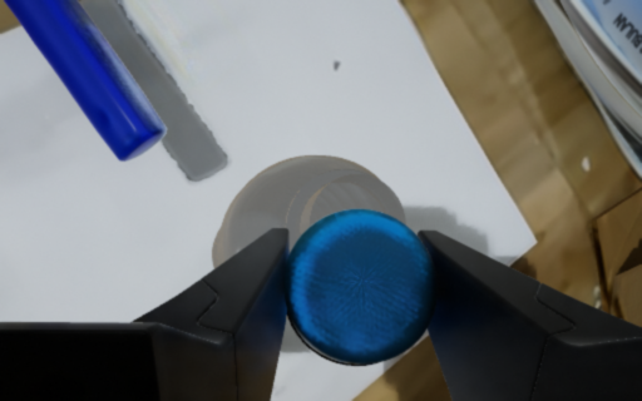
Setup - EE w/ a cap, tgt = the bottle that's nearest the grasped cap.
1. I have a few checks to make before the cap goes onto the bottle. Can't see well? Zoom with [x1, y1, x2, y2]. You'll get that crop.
[160, 61, 500, 401]
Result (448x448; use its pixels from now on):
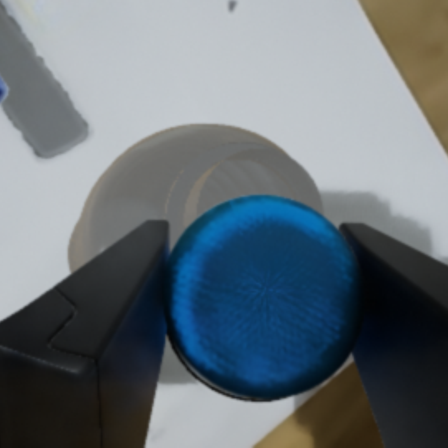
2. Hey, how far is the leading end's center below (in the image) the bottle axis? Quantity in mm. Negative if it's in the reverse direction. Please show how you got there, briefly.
Leading end at (254, 305), bottle at (262, 215)
Gap along the axis ≈ 8.2 mm
Pushed straight on, it lands at (238, 300)
Its miss has a component of 87.1 px toward the bottom of the picture
Scale that way ≈ 5.31 px/mm
Offset = 87.1 / 5.31 = 16.4 mm
So: 16.4
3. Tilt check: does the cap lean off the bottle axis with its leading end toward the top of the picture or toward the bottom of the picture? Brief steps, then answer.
Leading end at (254, 305)
10 mm back along its center line: (261, 296)
If it were straight, that would be at (276, 312)
The difference has a component of 14.6 px toward the top of the picture
At about 6.39 px/mm, that's 14.6 / 6.39 = 2.3 mm
Its tail end leans asin(2.3 / 10) = 13° that way, so its leading end points toward the bottom of the picture
So: Down
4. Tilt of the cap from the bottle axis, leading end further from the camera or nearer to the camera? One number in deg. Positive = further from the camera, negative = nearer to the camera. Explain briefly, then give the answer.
Leading end at (254, 305)
10 mm back along its center line: (261, 296)
If it were straight, that would be at (276, 312)
The difference has a component of 14.9 px nearer to the camera
At about 5.84 px/mm, that's 14.9 / 5.84 = 2.6 mm
Its tail end leans asin(2.6 / 10) = 15° that way, so its leading end points further from the camera
So: 15
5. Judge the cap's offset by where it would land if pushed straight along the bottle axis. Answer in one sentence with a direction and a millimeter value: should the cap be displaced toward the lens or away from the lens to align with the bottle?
It should be displaced 3.3 mm away from the lens.
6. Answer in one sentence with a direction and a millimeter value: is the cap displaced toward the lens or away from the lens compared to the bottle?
It is displaced 3.3 mm toward the lens.
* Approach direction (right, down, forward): [-0.29, 0.08, 0.95]
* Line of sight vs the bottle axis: 22 degrees
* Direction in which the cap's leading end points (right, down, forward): [-0.05, 0.33, 0.94]
